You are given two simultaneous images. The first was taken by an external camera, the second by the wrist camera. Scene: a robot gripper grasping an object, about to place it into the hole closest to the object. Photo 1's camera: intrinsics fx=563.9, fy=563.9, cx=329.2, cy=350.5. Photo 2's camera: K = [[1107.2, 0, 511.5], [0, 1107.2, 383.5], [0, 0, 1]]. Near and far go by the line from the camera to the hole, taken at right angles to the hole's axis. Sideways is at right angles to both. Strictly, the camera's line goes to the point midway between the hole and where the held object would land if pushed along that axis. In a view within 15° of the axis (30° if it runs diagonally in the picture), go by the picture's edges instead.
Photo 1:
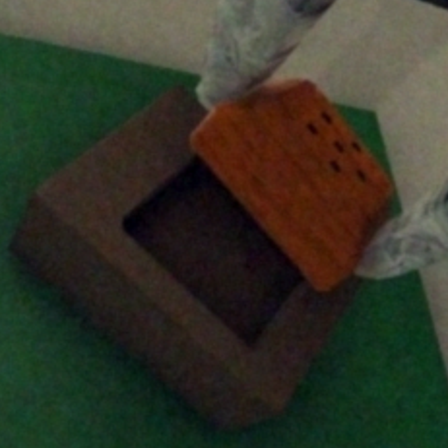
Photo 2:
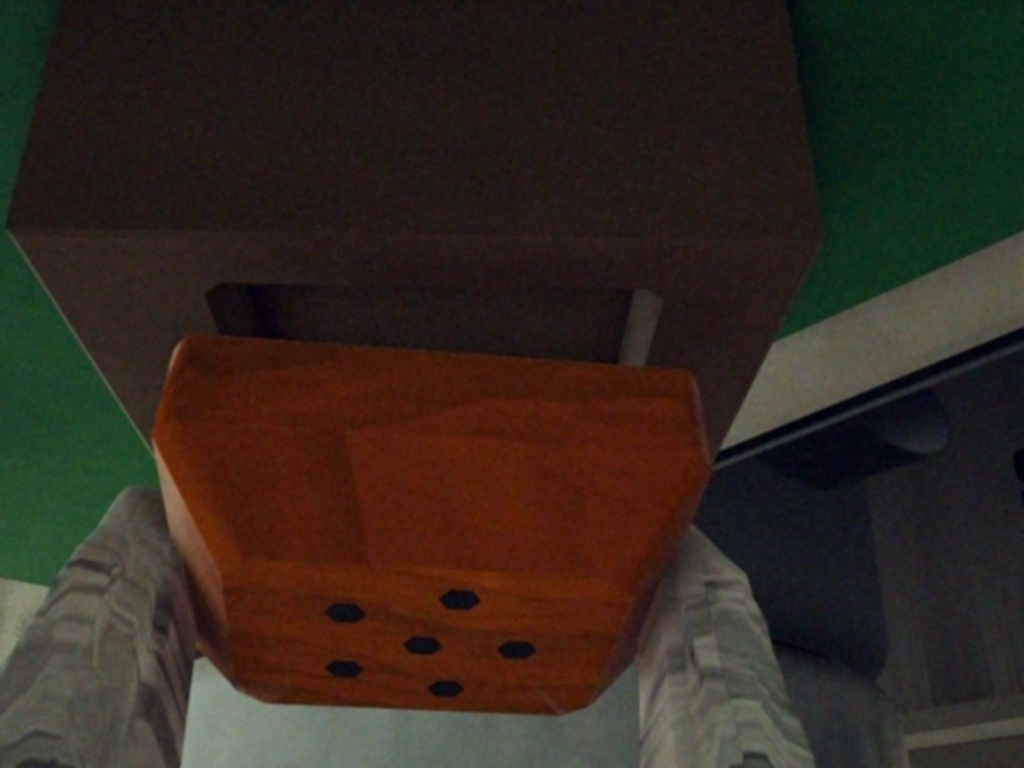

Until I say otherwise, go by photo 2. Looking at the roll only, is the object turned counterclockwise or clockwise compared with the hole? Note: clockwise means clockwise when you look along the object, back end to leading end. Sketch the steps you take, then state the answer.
Across its leading end, its midline runs from (201, 452) to (651, 480)
Matched to the hole, that would run from (204, 464) to (654, 468)
So it's rolled about 5° clockwise
So: Clockwise

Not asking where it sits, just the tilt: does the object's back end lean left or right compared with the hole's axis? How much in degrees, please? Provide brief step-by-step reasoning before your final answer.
Leading end at (430, 466)
10 mm back along its center line: (426, 555)
If it were straight, that would be at (427, 568)
The difference has a component of 1.2 px left
At about 11.07 px/mm, that's 1.2 / 11.07 = 0.1 mm
Its back end leans asin(0.1 / 10) = 1° that way, so its leading end points right
So: Left, 1°

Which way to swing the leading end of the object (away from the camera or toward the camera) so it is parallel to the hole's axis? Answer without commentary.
Toward

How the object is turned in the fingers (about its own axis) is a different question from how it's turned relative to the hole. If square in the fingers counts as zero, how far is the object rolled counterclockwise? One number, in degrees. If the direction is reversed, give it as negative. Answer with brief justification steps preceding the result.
Across its leading end, its midline runs from (201, 452) to (651, 480)
Square in the fingers, that would run from (202, 456) to (652, 477)
So it's rolled about 1° clockwise
So: -1

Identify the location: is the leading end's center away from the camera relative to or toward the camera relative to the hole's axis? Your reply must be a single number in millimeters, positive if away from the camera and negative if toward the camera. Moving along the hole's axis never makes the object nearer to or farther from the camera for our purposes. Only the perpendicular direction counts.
-10.5
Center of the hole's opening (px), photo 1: (232, 246)
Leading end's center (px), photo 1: (284, 196)
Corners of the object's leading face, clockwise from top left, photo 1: (184, 144), (255, 107), (360, 235), (317, 296)
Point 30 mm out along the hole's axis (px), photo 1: (297, 193)
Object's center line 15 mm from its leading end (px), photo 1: (326, 158)
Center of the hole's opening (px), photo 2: (439, 374)
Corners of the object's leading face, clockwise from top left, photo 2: (182, 320), (694, 358), (617, 577), (216, 555)
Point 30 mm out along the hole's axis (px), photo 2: (431, 645)
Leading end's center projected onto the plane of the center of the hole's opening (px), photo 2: (435, 326)
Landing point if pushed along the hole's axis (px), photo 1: (253, 222)

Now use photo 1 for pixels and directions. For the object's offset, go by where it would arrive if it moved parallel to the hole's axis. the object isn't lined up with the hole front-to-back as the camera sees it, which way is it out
back, away from the camera

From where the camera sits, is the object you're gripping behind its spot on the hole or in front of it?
Behind
